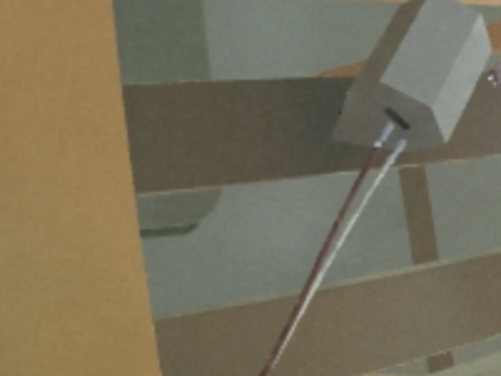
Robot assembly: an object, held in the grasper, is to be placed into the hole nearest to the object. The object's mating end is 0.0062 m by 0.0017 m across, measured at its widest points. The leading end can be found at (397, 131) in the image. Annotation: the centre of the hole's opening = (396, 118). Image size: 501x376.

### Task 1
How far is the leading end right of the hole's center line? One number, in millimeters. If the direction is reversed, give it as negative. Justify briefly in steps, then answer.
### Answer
Leading end at (397, 131), hole at (396, 118)
Gap along the axis ≈ 2.8 mm
Pushed straight in, it lands at (402, 122)
Its miss has a component of 7.0 px right
Scale that way ≈ 4.51 px/mm
Offset = 7.0 / 4.51 = 1.6 mm
So: +1.6

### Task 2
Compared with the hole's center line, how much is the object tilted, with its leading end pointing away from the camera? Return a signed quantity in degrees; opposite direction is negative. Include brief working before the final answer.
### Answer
If it were straight, the object would be seen about 60° from end-on
It's seen about 52° from end-on
Its back end leans 60 - 52 = 8° closer to the camera, so its leading end points farther from the camera
So: +8

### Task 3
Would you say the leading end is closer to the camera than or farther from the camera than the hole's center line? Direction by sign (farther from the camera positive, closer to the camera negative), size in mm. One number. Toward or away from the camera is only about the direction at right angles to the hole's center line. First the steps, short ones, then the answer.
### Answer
Leading end at (397, 131), hole at (396, 118)
Gap along the axis ≈ 2.8 mm
Pushed straight in, it lands at (402, 122)
Its miss has a component of 0.3 px farther from the camera
Scale that way ≈ 2.3 px/mm
Offset = 0.3 / 2.3 = 0.1 mm
So: +0.1
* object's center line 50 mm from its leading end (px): (292, 315)
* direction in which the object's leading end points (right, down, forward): [0.46, -0.71, 0.54]
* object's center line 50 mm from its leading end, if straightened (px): (289, 326)
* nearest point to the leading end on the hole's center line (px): (391, 128)
